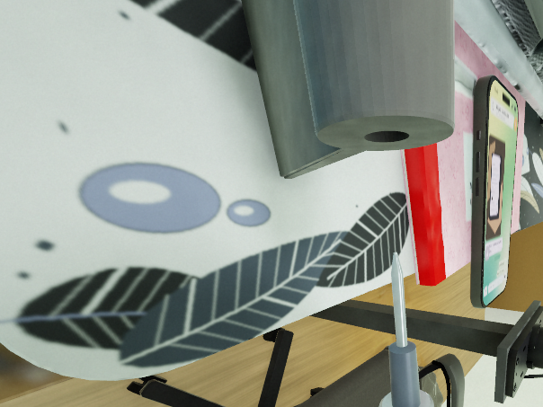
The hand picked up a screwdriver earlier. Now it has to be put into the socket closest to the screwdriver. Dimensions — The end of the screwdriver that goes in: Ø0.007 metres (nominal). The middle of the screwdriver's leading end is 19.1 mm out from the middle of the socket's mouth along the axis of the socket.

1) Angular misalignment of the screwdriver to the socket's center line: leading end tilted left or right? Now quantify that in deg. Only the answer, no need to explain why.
1° right
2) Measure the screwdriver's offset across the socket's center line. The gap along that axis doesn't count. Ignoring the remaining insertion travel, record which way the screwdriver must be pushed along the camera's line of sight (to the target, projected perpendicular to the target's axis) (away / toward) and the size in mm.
Away, 1.7 mm
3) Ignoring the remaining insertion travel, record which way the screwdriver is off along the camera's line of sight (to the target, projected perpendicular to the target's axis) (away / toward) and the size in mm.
Toward, 1.7 mm
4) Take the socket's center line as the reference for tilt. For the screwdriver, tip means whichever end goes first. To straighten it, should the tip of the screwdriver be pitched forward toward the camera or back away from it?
The tip should be pitched back away from the camera.
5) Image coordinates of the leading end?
[395, 252]
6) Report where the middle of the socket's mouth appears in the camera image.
[386, 137]
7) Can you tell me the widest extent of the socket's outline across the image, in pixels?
45
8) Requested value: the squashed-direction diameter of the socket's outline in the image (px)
11
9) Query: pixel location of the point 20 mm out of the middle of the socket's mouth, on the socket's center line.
[397, 256]
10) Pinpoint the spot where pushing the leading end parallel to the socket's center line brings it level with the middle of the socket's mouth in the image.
[385, 134]
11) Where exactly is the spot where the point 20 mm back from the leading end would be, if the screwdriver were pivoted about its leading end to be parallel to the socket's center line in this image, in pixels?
[403, 345]
